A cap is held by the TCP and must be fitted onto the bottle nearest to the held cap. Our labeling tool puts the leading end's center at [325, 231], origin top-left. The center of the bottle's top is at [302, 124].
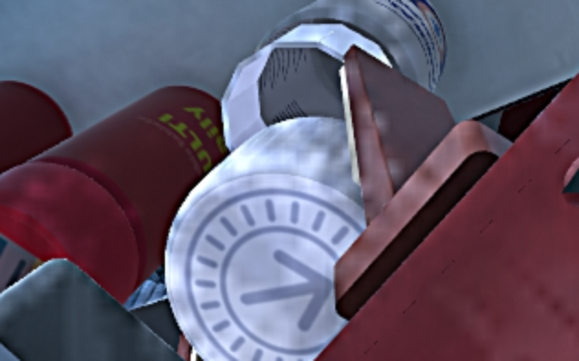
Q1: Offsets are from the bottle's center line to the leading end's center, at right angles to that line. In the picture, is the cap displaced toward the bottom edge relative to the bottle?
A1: Yes
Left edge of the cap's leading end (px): [214, 218]
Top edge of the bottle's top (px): [300, 39]
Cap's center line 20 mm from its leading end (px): [293, 281]
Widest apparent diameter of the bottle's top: 173 px
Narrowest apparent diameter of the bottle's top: 155 px
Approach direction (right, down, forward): [0.24, -0.27, 0.93]
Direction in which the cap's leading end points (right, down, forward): [0.24, -0.25, 0.94]
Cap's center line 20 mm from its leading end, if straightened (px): [293, 283]
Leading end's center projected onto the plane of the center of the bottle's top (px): [361, 172]
